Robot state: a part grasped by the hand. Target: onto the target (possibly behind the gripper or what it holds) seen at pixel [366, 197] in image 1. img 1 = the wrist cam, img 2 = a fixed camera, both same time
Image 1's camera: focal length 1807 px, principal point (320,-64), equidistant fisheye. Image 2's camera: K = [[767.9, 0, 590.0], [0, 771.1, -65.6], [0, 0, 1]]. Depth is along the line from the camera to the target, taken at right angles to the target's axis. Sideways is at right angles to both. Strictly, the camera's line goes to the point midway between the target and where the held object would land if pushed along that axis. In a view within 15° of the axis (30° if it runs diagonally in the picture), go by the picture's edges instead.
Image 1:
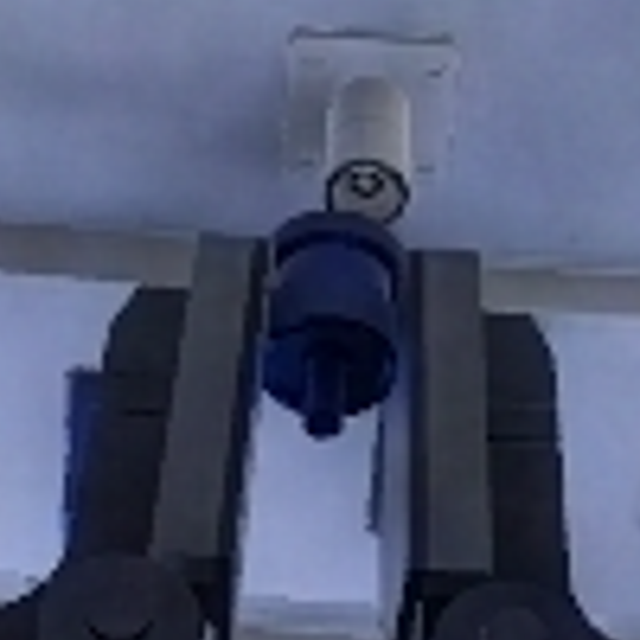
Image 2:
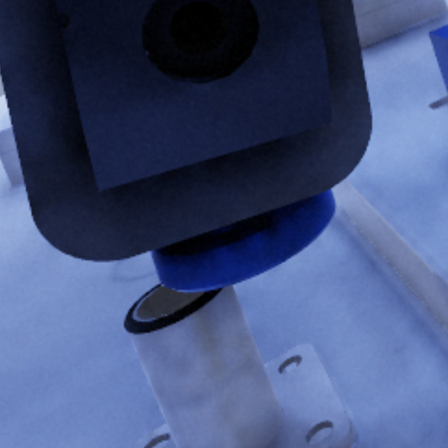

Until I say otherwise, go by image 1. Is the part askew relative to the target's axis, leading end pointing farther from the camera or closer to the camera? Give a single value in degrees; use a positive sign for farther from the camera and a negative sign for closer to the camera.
-3

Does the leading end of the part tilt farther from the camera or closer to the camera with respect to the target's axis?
closer

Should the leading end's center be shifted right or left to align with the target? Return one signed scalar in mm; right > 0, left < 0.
3

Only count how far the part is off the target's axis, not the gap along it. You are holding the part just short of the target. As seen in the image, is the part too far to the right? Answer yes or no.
No

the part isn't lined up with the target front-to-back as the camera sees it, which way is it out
back, away from the camera

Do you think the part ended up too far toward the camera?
No
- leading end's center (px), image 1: (334,261)
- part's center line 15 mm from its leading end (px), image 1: (326,369)
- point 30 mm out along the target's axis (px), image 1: (357,407)
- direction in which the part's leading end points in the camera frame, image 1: [0.05, -0.52, 0.85]
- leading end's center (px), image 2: (252,242)
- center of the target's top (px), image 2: (175,293)
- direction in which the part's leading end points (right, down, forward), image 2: [0.21, 0.97, 0.14]
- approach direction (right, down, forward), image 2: [0.26, 0.95, 0.17]
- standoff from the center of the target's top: 2 mm
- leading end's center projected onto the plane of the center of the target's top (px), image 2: (260,262)
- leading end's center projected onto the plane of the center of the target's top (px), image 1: (334,249)
